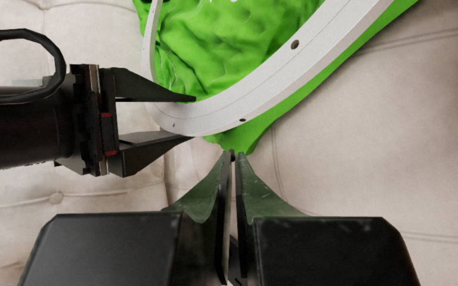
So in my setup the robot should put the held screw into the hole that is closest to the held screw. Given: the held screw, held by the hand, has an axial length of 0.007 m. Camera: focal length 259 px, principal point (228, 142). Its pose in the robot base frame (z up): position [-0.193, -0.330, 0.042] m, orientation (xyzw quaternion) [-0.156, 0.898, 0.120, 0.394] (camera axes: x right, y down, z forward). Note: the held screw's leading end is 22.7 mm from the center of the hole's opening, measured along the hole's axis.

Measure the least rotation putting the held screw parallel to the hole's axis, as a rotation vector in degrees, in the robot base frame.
[-16, -4, -20]
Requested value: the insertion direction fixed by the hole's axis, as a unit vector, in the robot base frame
[0.60, -0.73, -0.32]
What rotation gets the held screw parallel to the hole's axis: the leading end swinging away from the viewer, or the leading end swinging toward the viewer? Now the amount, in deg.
Hard to tell from this view: probably between 38° toward and 4° away. A closer look or another angle would help.
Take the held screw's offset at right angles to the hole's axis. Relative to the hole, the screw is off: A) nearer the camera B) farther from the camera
A
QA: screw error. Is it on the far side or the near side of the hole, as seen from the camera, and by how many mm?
Near side, 3.4 mm
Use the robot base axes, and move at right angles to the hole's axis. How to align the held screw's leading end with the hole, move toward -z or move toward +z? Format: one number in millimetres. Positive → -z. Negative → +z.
+7.6
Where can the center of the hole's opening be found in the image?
(242, 120)
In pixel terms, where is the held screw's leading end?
(231, 151)
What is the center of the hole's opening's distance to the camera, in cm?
17.1 cm
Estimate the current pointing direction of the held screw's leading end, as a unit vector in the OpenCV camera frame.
[-0.04, -0.67, 0.74]
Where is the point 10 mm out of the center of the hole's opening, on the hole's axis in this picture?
(243, 134)
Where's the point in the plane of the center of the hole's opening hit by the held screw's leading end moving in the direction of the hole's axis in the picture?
(230, 118)
